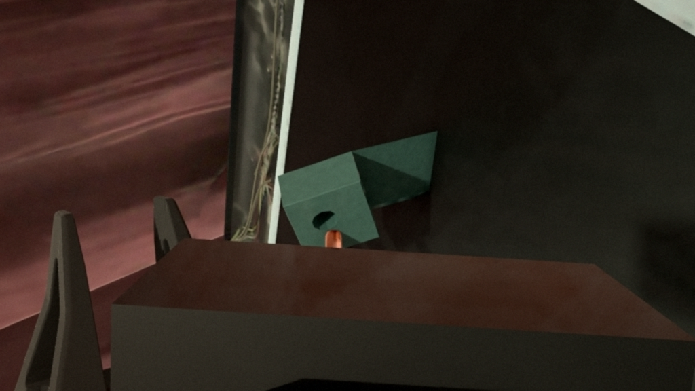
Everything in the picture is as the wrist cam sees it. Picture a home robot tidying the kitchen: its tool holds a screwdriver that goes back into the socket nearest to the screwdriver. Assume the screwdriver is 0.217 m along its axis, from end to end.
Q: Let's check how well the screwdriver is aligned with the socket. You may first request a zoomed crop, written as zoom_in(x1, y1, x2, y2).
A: zoom_in(280, 200, 380, 300)
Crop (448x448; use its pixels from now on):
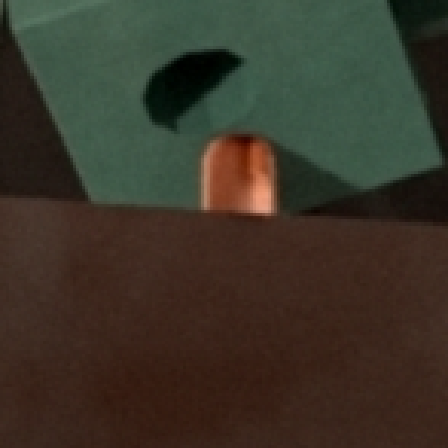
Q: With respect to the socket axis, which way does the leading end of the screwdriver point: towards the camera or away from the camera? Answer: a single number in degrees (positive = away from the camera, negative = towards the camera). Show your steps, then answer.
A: Leading end at [239, 159]
10 mm back along its center line: [237, 241]
If it were straight, that would be at [259, 242]
The difference has a component of 4.7 px towards the camera
At about 8.53 px/mm, that's 4.7 / 8.53 = 0.6 mm
Its rear end leans asin(0.6 / 10) = 3° that way, so its leading end points away from the camera
=> 3
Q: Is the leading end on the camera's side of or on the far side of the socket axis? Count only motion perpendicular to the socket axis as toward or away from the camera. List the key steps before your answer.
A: Leading end at [239, 159], socket at [201, 92]
Gap along the axis ≈ 0.6 mm
Pushed straight in, it lands at [237, 154]
Its miss has a component of 69.8 px away from the camera
Scale that way ≈ 8.66 px/mm
Offset = 69.8 / 8.66 = 8.1 mm
=> Far side
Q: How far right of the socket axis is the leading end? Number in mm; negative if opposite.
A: 1.7
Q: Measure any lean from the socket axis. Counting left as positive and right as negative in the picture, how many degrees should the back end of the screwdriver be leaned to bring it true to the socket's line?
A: -10°
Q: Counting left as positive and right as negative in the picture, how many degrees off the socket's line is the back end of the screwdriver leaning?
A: 10°
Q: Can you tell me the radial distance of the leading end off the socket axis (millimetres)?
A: 8.2 mm
